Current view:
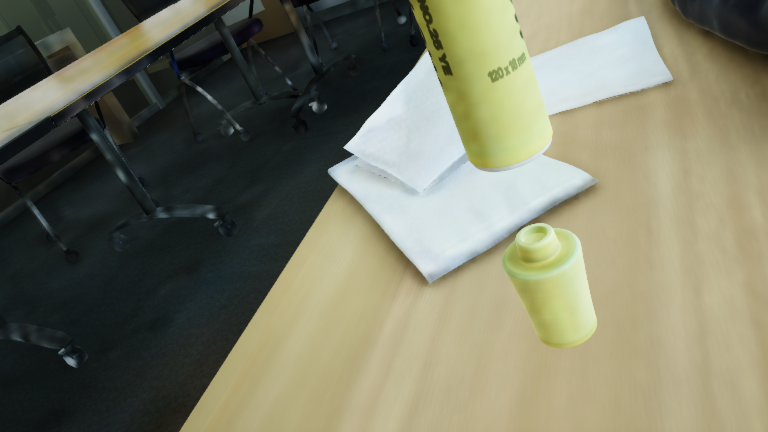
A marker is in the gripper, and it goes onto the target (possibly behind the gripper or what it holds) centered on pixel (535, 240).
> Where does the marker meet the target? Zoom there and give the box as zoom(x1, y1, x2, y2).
zoom(370, 0, 720, 350)
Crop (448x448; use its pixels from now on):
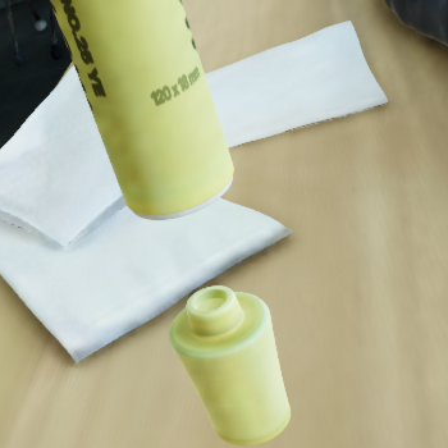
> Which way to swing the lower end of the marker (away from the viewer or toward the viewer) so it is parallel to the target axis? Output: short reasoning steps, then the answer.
Lower end at (180,190)
30 mm back along its center line: (122,21)
If it were straight, that would be at (121,19)
The difference has a component of 1.6 px toward the viewer
At about 1.73 px/mm, that's 1.6 / 1.73 = 0.9 mm
Its rear end leans asin(0.9 / 30) = 2° that way, so its lower end points away from the viewer
Answer: toward
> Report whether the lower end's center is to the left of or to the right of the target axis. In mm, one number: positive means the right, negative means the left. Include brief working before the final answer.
Lower end at (180,190), target at (212,307)
Gap along the axis ≈ 24.8 mm
Pushed straight on, it lands at (221,307)
Its miss has a component of 8.4 px to the right
Scale that way ≈ 5.67 px/mm
Offset = 8.4 / 5.67 = 1.5 mm
Answer: 1.5
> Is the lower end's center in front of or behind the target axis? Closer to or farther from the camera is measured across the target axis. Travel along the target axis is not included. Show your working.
Lower end at (180,190), target at (212,307)
Gap along the axis ≈ 24.8 mm
Pushed straight on, it lands at (221,307)
Its miss has a component of 2.8 px toward the viewer
Scale that way ≈ 3.21 px/mm
Offset = 2.8 / 3.21 = 0.9 mm
Answer: in front
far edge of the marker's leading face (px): (172,167)
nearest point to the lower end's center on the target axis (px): (171,191)
